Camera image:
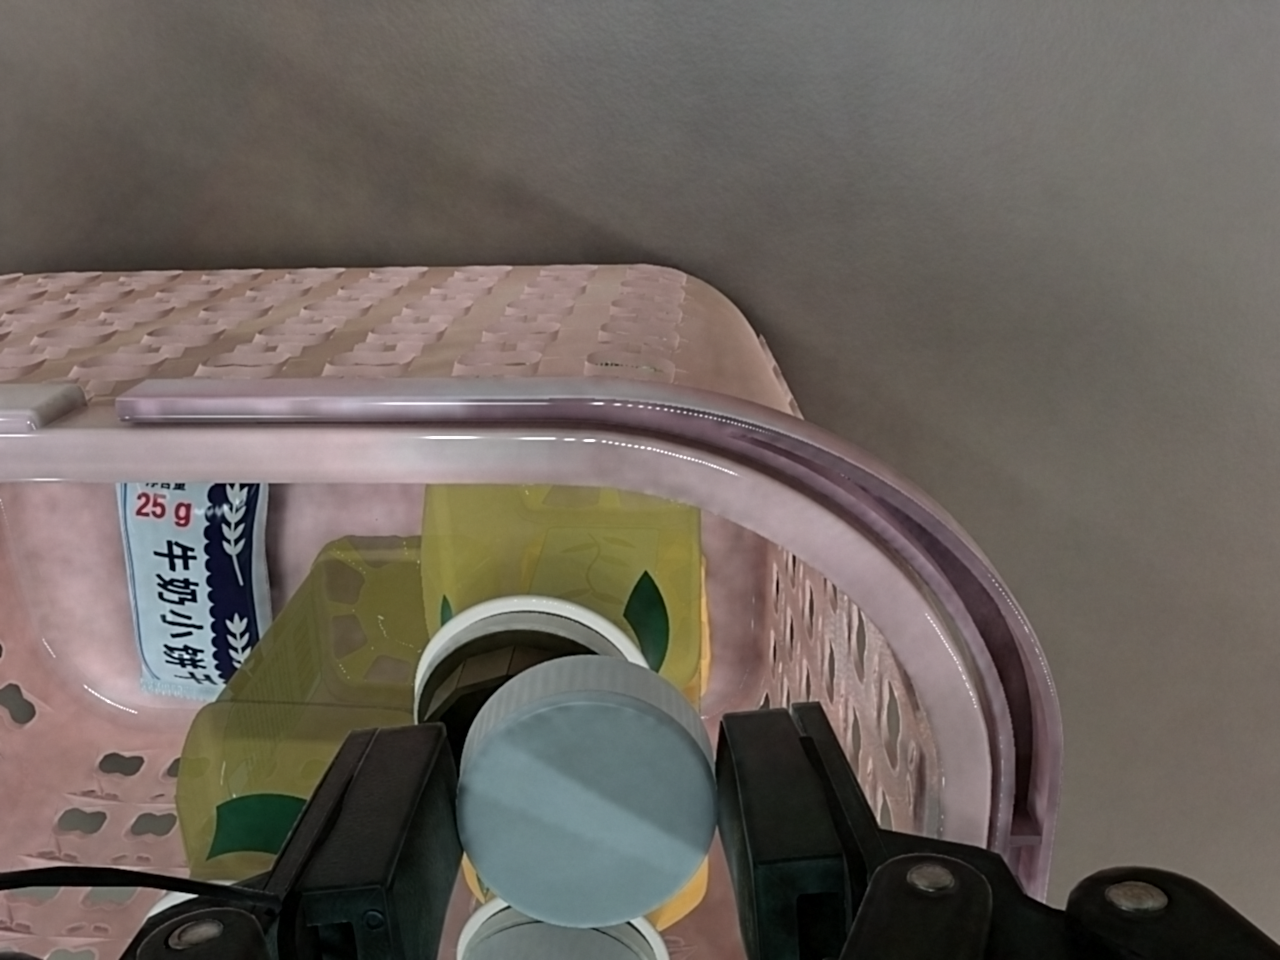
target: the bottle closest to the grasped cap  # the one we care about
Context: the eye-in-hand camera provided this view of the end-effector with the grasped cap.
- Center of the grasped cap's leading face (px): (588, 771)
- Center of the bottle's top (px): (521, 762)
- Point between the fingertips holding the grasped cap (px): (591, 768)
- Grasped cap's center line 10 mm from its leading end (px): (587, 805)
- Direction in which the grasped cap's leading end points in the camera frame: [-0.04, -0.23, 0.97]
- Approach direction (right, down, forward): [0.06, -0.41, 0.91]
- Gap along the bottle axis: 4.2 mm
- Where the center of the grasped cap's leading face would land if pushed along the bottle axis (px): (591, 754)
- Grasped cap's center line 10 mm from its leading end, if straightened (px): (581, 816)
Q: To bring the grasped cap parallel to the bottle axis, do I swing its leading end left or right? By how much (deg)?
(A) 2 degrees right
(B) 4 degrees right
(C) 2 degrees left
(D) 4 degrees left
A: B
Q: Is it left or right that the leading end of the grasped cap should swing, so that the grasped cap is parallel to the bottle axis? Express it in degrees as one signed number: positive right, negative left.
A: 4
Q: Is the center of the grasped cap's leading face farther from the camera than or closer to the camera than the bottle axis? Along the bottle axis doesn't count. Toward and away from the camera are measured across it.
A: Closer
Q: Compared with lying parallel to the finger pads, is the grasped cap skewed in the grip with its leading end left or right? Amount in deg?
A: Left, 1 degree
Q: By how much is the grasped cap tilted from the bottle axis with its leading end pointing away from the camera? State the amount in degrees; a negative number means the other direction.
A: 11
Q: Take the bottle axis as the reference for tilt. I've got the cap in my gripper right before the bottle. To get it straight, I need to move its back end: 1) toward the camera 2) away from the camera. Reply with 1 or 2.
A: 2
